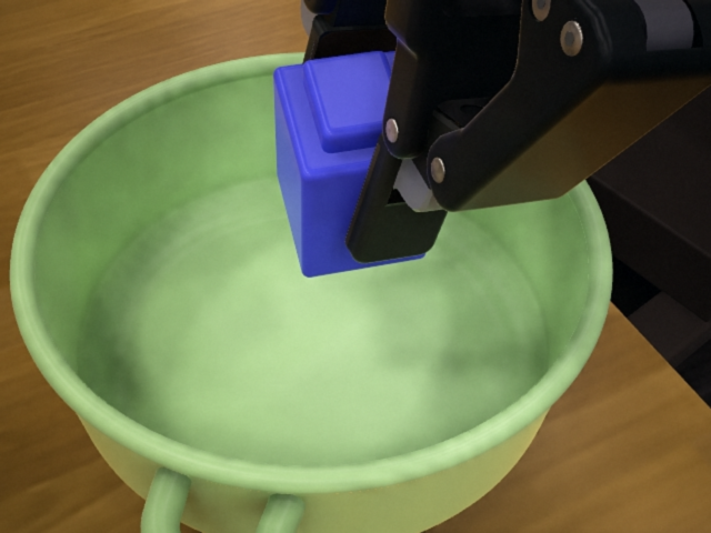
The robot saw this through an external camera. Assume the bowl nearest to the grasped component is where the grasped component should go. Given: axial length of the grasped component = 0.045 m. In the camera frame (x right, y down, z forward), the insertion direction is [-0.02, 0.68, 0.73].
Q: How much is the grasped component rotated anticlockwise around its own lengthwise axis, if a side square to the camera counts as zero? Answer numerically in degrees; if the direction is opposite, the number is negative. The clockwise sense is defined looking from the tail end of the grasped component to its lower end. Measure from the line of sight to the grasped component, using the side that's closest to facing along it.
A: 15
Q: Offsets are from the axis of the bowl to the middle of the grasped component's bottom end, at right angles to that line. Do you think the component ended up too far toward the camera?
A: Yes
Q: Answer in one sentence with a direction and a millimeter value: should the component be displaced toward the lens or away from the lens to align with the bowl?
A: It should be displaced 1.0 mm away from the lens.
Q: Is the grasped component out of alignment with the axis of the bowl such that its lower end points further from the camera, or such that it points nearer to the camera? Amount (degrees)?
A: 7 deg further
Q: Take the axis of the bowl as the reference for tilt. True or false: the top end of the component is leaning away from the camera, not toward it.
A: False
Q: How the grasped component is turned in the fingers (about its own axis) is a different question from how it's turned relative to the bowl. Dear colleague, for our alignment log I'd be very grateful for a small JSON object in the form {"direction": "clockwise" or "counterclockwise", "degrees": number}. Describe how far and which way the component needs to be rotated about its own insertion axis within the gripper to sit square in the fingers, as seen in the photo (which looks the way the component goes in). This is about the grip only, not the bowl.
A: {"direction": "counterclockwise", "degrees": 9}
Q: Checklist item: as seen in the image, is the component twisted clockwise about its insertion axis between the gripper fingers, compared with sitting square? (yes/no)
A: Yes
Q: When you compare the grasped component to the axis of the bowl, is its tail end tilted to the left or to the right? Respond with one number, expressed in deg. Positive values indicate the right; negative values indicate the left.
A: 1
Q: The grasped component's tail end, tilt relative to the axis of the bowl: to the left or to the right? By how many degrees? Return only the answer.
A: 1 deg right
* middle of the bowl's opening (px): (313, 225)
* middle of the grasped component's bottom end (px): (349, 216)
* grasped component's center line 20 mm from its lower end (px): (352, 164)
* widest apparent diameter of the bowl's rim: 565 px
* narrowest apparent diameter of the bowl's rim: 404 px
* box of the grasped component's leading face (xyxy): [276, 156, 427, 281]
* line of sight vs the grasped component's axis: 39 deg
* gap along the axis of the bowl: 4.4 mm
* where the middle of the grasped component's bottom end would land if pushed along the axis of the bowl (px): (349, 228)
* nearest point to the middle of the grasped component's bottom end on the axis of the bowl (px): (313, 213)
